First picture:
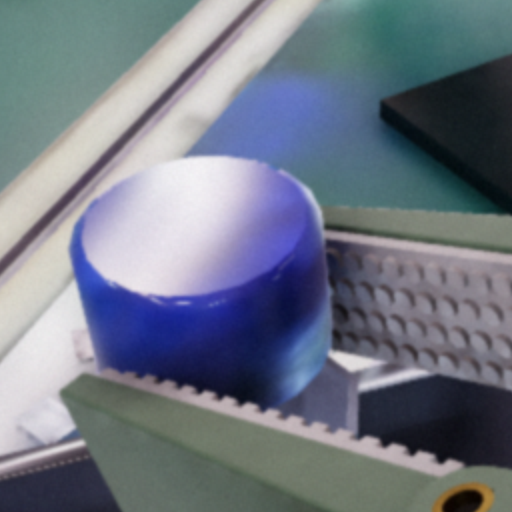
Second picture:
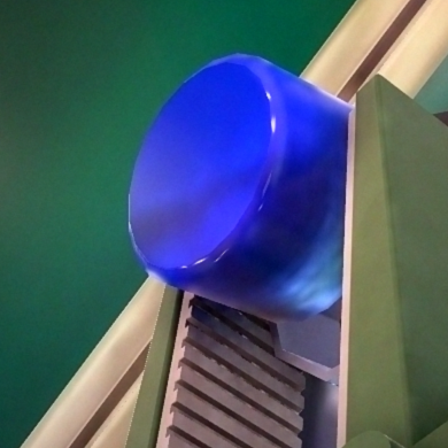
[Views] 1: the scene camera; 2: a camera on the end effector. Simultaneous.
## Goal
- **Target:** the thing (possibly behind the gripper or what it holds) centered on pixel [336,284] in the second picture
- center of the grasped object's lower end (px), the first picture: (214,339)
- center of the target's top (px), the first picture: (264,401)
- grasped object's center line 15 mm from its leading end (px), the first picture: (201,259)
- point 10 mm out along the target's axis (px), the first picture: (263,348)
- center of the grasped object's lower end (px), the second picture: (306,212)
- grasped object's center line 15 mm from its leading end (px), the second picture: (231,179)
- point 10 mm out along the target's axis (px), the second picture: (293,264)
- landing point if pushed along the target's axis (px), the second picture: (323,220)
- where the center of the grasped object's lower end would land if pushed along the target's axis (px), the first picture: (215,360)
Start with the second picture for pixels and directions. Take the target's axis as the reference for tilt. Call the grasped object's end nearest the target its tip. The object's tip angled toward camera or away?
toward
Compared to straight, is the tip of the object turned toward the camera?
Yes
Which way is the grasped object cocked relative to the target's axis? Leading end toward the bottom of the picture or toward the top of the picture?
up
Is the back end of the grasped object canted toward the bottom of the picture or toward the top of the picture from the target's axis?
down
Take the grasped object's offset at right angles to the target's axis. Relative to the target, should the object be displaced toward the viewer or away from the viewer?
Toward the viewer
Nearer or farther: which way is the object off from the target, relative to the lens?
Farther
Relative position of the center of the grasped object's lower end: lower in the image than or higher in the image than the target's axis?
higher
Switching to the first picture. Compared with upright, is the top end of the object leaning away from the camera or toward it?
toward
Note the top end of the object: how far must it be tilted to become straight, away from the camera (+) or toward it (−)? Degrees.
2°
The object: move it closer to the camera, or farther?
Closer
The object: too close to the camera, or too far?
Too far
